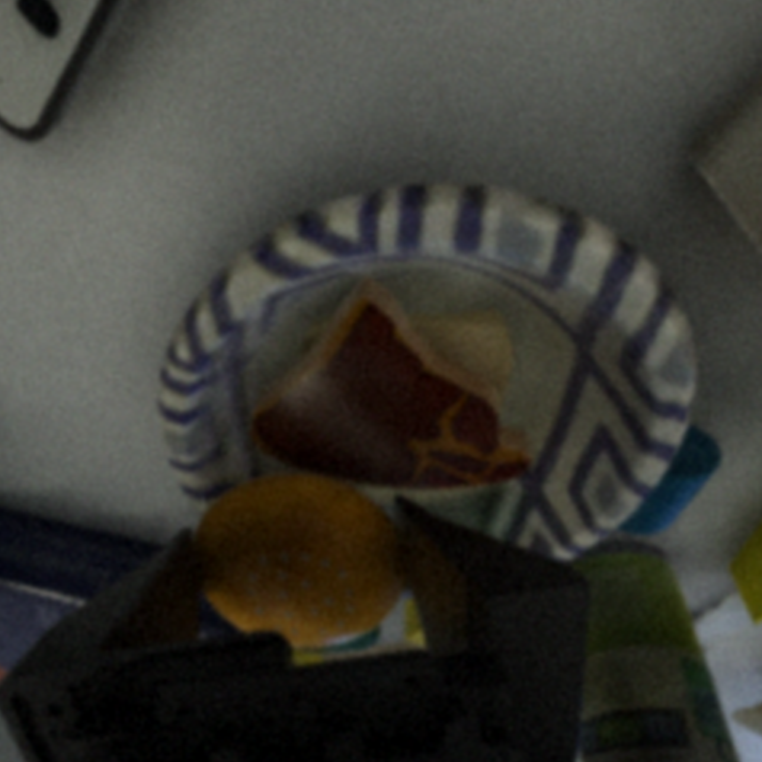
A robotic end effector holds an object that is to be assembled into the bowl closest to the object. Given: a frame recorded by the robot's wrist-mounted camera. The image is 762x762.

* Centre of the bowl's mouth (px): [396, 476]
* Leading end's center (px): [299, 558]
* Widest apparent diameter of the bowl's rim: 471 px
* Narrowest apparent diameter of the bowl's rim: 341 px
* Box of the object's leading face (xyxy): [199, 471, 401, 625]
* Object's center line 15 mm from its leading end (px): [294, 587]
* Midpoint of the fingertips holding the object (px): [296, 527]
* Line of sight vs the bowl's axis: 46°
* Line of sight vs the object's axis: 40°
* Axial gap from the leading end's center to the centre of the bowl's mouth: 0.012 m
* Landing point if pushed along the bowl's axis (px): [303, 531]
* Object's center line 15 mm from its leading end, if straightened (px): [293, 594]
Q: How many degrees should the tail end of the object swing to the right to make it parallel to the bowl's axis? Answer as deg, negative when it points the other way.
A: -2
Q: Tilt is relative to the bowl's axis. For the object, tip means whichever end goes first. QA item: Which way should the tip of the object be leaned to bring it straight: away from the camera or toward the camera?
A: The tip should be leaned 15° toward the camera.
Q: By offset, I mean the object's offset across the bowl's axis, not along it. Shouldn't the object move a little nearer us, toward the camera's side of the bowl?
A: Yes
